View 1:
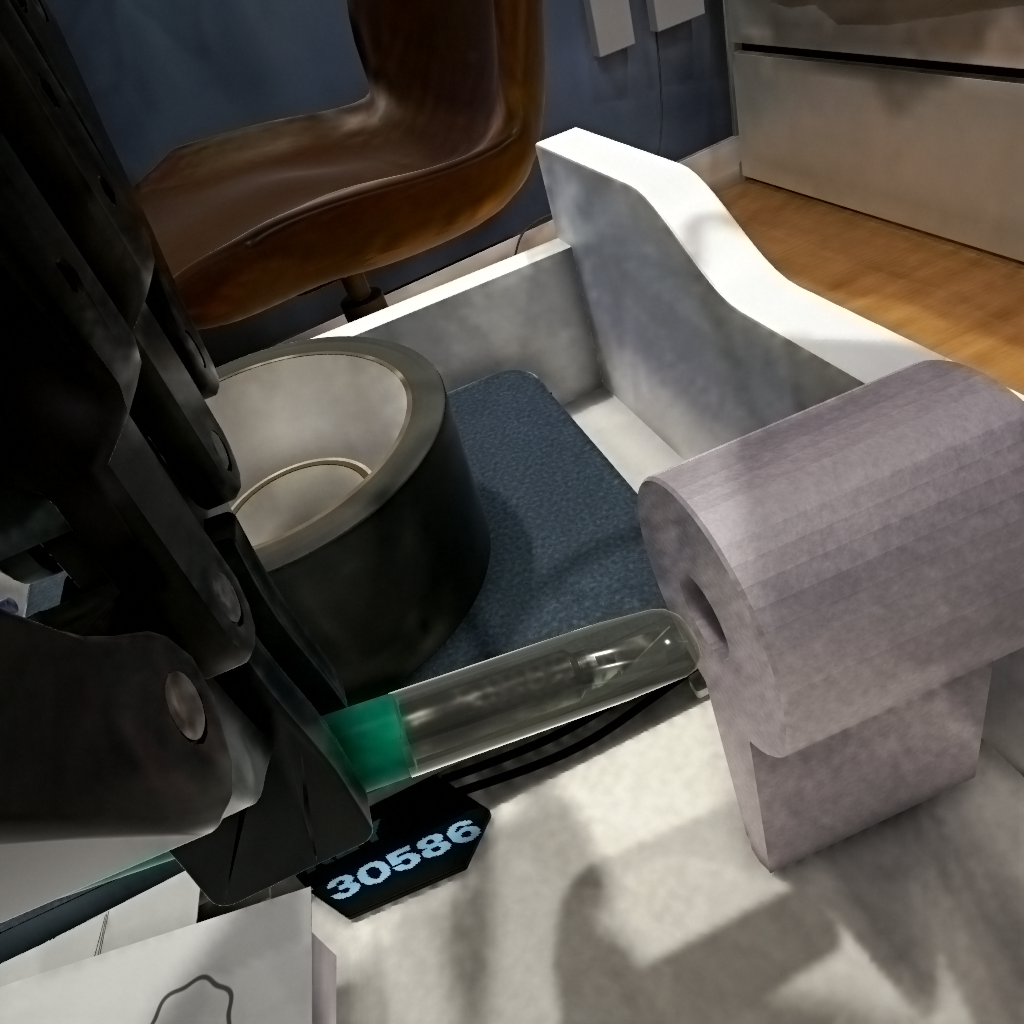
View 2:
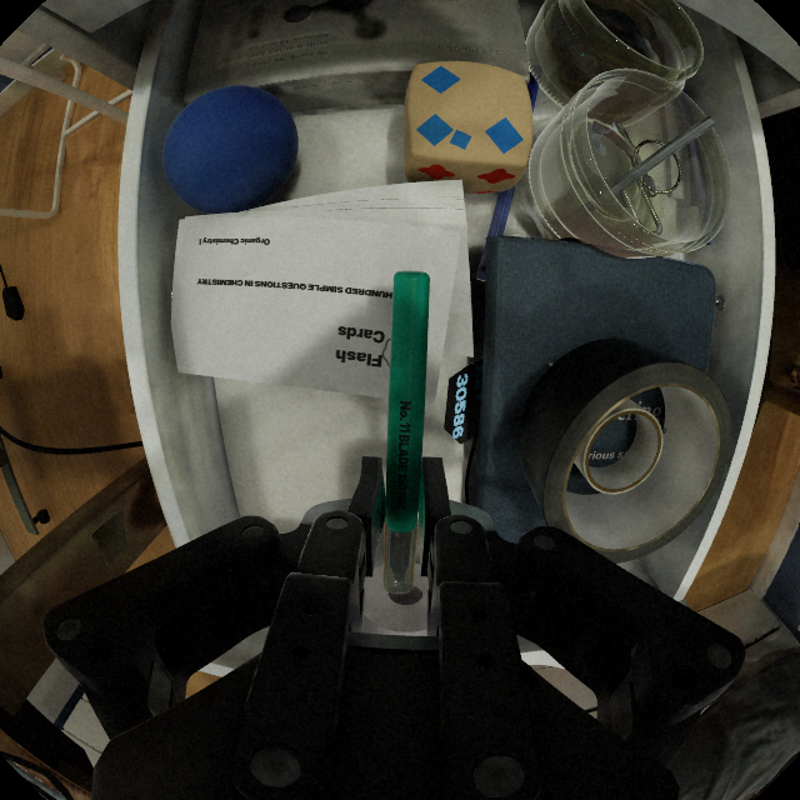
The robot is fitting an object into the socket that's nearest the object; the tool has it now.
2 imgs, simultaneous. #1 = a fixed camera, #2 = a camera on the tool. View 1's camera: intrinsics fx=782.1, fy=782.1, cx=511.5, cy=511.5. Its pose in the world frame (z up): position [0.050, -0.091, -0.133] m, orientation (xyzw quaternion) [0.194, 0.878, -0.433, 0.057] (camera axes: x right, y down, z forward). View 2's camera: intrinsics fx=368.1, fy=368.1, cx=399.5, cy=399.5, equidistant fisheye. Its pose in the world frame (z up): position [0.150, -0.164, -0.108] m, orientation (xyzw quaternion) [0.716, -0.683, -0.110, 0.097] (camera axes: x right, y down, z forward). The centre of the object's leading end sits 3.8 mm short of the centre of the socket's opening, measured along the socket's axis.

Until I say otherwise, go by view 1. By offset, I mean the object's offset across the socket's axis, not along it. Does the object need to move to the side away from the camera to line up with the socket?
Yes
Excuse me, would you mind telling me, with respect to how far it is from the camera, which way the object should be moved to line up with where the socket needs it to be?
Farther from the camera
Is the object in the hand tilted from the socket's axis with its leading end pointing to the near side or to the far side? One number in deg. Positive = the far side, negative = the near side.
+6
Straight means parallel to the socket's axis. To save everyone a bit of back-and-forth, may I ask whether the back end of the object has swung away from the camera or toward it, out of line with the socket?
Toward
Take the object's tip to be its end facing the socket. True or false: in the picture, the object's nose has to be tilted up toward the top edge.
True
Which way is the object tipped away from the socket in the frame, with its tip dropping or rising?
dropping
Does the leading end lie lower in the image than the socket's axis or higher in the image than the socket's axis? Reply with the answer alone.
lower
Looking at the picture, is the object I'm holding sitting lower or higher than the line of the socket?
lower
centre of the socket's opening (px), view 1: [703, 615]
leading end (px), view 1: [690, 634]
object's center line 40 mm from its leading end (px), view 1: [436, 721]
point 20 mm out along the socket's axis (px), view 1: [586, 667]
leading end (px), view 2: [398, 590]
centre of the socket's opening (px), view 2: [405, 594]
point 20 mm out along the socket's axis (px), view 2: [407, 563]
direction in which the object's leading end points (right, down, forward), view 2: [-0.03, 0.91, 0.42]
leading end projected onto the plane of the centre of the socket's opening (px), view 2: [397, 596]
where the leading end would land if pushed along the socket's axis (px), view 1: [713, 624]
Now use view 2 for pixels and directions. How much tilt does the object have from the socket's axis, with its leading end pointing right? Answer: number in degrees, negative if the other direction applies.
0
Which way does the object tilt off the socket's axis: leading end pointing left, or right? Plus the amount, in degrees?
0 degrees
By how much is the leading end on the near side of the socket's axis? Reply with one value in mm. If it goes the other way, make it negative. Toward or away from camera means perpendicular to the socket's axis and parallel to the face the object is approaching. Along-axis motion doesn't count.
+1.6
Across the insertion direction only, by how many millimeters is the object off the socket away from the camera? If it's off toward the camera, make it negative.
-1.6 mm
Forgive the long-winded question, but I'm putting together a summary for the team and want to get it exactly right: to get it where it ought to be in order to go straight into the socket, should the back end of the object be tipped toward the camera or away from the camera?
Away
